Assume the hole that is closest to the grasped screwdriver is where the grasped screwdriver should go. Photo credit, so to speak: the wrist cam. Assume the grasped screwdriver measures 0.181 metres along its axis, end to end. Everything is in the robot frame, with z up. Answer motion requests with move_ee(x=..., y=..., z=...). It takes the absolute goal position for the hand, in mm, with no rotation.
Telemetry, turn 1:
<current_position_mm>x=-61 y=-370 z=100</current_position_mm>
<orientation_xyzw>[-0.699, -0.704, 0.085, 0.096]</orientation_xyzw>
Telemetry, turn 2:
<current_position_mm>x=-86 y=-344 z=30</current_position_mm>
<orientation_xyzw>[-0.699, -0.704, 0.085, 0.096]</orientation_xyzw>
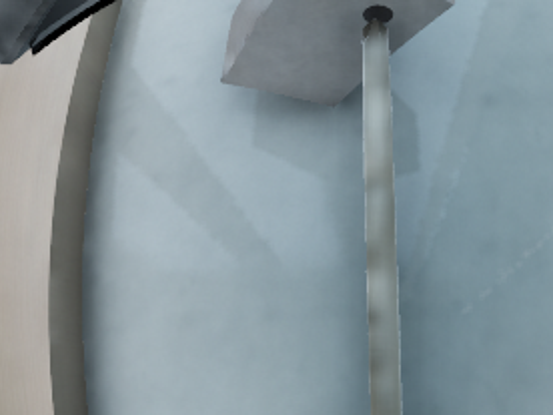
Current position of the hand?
x=-86 y=-344 z=30
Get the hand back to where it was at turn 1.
move_ee(x=-61, y=-370, z=100)
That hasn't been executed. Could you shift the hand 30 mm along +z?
move_ee(x=-86, y=-344, z=60)
